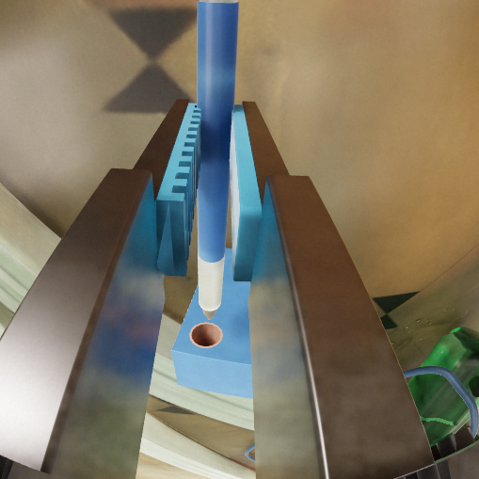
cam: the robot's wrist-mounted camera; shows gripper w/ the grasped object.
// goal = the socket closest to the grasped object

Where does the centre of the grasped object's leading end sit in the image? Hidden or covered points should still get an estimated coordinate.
(209, 319)
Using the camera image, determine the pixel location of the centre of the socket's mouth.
(206, 334)
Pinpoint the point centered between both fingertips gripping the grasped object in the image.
(215, 129)
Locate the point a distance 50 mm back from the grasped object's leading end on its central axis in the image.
(211, 255)
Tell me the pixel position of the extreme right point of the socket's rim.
(220, 334)
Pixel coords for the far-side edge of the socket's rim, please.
(205, 323)
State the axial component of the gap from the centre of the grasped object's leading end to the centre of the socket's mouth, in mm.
13.8 mm
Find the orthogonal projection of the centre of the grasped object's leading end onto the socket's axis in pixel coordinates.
(205, 319)
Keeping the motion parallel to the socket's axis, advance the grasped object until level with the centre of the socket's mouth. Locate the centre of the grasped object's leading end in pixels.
(209, 334)
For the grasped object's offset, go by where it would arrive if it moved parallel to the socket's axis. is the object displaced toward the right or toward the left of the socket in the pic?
toward the right
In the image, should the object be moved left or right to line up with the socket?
Left
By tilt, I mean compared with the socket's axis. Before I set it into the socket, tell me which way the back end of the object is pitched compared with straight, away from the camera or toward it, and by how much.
Toward the camera by 9°
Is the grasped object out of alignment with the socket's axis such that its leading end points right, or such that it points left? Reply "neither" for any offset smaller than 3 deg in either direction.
neither
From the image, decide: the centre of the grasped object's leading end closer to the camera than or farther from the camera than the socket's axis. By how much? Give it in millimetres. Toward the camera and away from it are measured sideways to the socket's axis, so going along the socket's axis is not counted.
Farther, 0.1 mm
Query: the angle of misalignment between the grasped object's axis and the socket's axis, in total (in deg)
9 deg
